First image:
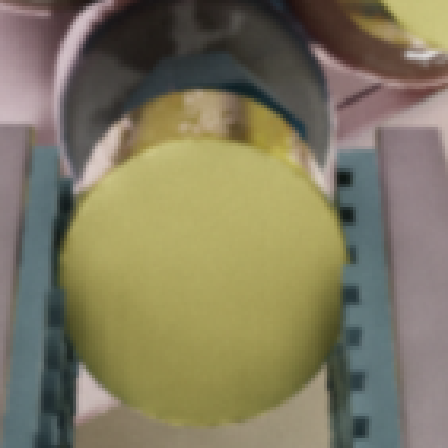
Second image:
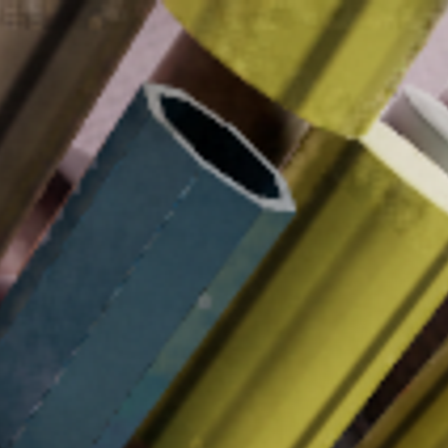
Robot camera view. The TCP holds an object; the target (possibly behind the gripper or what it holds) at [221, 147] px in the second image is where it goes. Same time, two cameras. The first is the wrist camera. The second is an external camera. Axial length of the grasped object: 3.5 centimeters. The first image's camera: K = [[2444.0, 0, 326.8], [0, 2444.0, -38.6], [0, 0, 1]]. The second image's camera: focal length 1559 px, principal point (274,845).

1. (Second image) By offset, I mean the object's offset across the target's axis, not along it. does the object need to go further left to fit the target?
no

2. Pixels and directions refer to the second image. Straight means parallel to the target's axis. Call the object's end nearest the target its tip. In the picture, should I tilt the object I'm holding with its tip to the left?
Yes

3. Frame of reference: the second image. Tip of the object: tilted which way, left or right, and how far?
3° to the right

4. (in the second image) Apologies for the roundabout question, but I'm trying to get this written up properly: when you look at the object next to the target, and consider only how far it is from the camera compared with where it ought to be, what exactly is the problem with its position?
It's too close to the camera
